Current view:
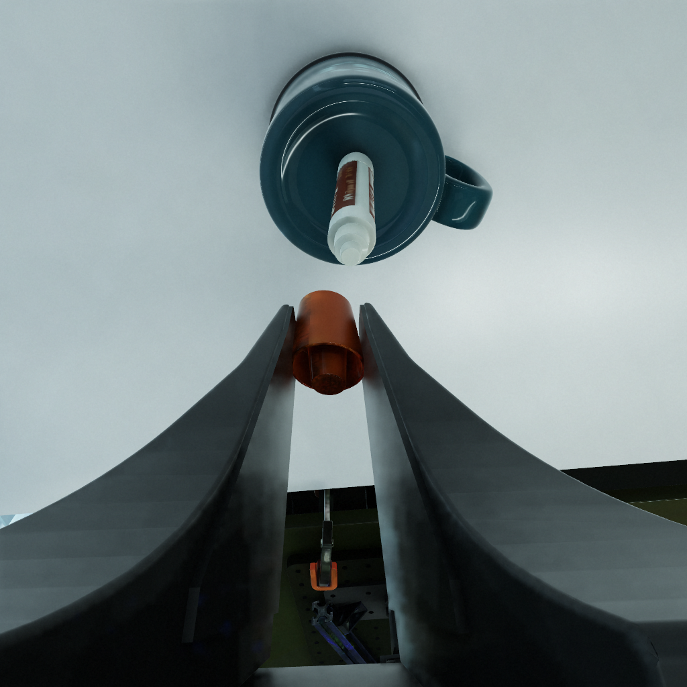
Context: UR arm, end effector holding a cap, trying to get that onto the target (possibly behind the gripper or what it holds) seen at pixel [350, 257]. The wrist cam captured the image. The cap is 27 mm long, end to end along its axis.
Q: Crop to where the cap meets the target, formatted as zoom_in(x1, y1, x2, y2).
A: zoom_in(220, 180, 440, 400)
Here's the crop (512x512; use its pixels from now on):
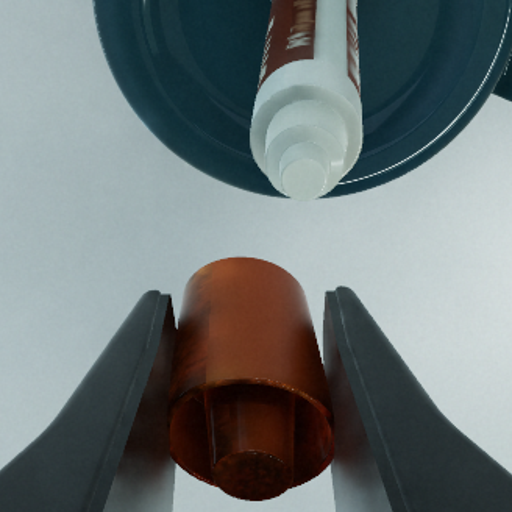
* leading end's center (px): (245, 302)
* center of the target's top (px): (304, 180)
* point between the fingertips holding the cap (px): (242, 311)
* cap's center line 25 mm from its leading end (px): (239, 467)
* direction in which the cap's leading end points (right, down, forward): [0.00, -0.73, 0.69]
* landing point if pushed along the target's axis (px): (248, 192)
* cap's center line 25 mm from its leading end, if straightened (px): (241, 425)
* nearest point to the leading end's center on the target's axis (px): (311, 288)
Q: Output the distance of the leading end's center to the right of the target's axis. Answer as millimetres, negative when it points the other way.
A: -7.8
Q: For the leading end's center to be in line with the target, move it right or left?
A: right
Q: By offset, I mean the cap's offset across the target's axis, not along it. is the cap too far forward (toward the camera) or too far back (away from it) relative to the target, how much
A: too far back, 1.7 mm
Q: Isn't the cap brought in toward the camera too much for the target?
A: No
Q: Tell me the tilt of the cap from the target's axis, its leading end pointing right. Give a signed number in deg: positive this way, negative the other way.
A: 1
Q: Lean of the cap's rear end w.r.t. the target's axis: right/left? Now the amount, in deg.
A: left, 1°
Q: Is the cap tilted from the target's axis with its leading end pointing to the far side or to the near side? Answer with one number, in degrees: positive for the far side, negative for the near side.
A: -13
